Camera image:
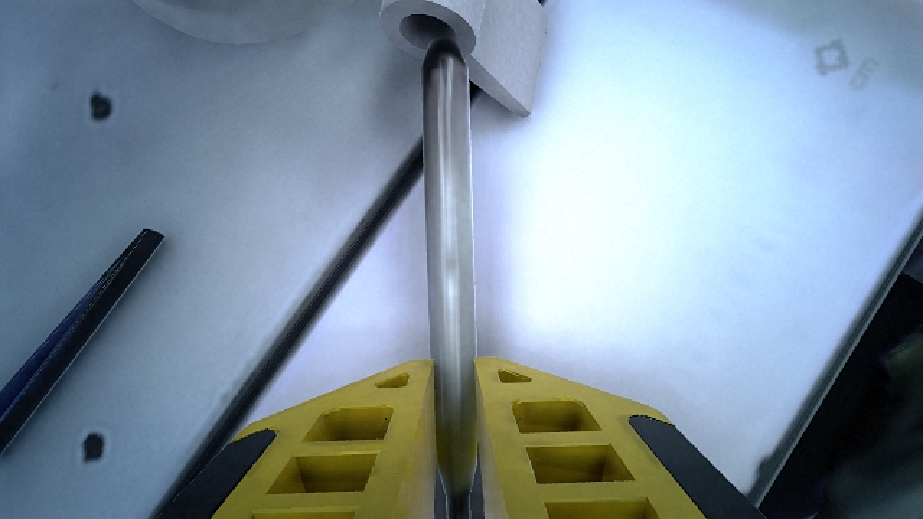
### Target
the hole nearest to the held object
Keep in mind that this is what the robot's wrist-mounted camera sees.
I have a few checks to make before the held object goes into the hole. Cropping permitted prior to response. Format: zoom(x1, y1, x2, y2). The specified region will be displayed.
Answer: zoom(360, 0, 610, 250)
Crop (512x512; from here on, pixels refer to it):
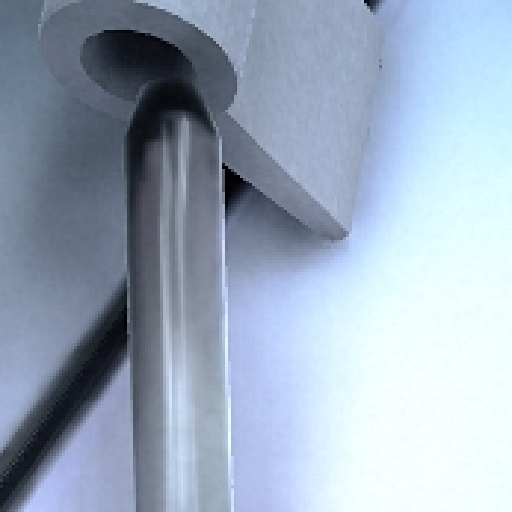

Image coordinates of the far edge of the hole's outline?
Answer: (132, 102)

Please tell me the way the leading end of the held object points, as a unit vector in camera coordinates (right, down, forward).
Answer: [-0.03, -1.00, -0.02]

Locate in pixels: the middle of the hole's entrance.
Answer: (138, 69)

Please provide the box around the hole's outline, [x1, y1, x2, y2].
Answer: [79, 29, 197, 105]

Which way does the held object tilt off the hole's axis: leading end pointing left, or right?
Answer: left

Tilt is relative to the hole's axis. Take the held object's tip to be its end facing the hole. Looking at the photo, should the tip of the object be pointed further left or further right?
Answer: It should be pointed further right.

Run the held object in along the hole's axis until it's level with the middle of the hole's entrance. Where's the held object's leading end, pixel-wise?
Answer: (173, 76)

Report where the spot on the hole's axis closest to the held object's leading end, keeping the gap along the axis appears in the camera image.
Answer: (135, 84)

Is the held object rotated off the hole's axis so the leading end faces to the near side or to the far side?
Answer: near side

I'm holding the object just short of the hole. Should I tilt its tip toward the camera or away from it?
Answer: Away from the camera.

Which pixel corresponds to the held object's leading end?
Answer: (170, 91)
